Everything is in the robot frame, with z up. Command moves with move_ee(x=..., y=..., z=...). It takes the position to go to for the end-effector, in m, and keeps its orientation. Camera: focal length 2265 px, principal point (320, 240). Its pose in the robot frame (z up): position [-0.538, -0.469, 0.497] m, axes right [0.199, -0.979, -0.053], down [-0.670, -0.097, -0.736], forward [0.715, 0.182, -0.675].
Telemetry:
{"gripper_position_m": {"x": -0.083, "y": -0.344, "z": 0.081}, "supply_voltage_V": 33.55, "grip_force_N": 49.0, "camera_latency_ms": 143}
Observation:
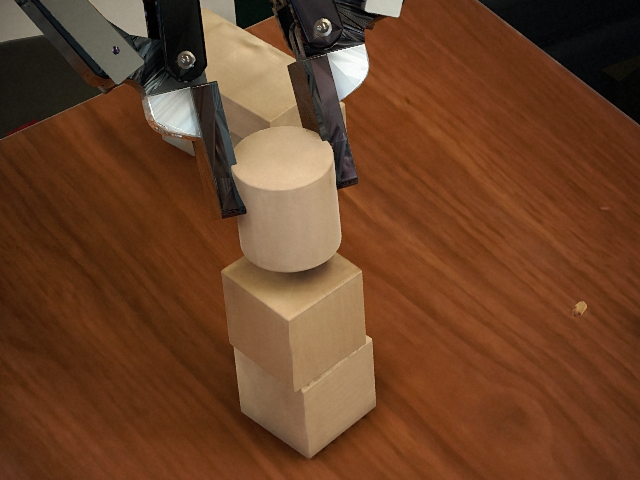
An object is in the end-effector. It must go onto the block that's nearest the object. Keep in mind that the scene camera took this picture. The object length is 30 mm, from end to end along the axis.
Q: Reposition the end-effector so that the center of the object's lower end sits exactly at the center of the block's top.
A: move_ee(x=-0.086, y=-0.344, z=0.073)
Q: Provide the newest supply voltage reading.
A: 33.55 V
